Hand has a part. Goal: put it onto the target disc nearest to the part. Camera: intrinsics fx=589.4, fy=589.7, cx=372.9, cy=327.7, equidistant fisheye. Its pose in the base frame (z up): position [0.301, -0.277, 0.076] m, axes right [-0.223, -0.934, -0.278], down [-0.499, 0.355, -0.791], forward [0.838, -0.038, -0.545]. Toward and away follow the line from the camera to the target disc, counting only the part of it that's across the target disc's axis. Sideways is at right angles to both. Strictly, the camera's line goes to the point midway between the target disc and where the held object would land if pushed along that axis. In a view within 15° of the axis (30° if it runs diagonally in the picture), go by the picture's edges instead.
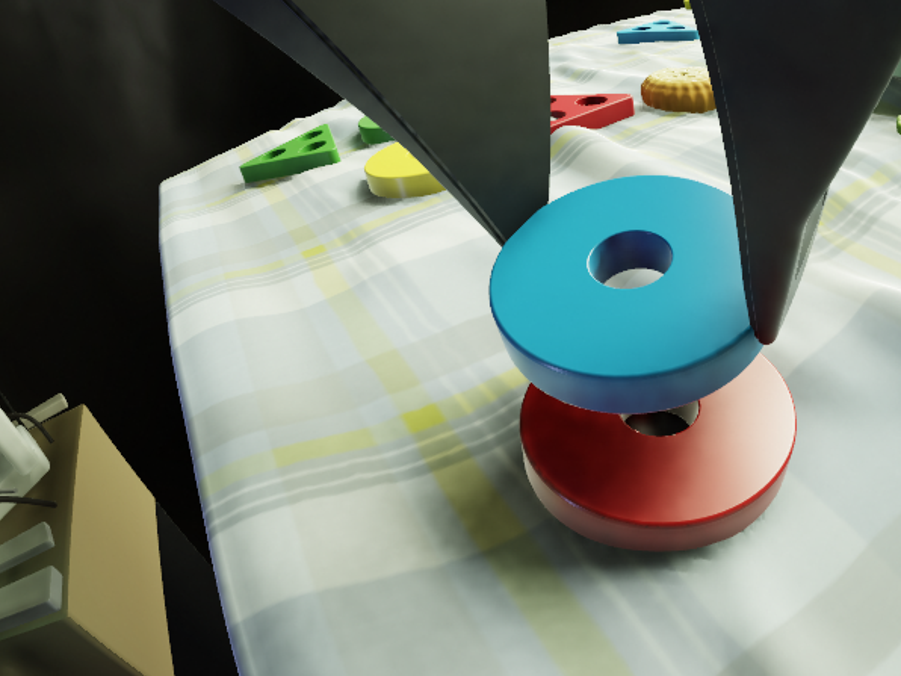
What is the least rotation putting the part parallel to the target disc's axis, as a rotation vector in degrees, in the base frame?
[10, 5, 0]
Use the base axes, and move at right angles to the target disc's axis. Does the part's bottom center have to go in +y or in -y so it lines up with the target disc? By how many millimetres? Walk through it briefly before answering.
Move right ≈ 3.8 mm, along [-0.57, -0.82, 0.00]
Move away from the camera ≈ -11.2 mm, along [0.82, -0.57, 0.00]
y: 3.8 × -0.82 + -11.2 × -0.57 = 3.3 mm
=> +y, 3.3 mm
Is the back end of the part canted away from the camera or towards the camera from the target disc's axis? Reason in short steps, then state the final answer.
If it were straight, the part would be seen about 55° from end-on
It's seen about 46° from end-on
Its back end leans 55 - 46 = 9° towards the camera, so its bottom points away from the camera
=> towards
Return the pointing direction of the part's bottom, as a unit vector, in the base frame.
[0.09, -0.17, -0.98]
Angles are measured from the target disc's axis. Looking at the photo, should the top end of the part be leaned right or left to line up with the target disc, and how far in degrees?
Right, 5°
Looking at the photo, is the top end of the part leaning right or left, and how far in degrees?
Left, 5°
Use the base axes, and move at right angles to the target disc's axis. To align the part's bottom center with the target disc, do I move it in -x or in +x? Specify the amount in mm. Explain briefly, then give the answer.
Move right ≈ 3.8 mm, along [-0.57, -0.82, 0.00]
Move away from the camera ≈ -11.2 mm, along [0.82, -0.57, 0.00]
x: 3.8 × -0.57 + -11.2 × 0.82 = -11.4 mm
=> -x, 11.4 mm
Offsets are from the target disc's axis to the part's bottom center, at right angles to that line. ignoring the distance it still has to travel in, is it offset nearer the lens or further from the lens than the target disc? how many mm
further from the lens, 11.2 mm
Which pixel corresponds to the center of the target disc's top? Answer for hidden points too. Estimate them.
(659,405)
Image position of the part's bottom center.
(636,297)
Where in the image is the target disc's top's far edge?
(658,316)
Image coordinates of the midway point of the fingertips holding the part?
(636,257)
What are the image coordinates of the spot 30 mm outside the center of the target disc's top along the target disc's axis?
(660,232)
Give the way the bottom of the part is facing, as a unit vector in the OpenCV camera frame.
[0.41, 0.67, 0.61]
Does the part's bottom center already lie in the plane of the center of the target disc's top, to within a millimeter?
no
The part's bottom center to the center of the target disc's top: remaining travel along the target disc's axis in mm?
12.5 mm
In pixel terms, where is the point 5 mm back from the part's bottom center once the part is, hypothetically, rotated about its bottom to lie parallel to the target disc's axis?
(635,270)
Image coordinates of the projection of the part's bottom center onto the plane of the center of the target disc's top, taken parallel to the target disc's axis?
(637,357)
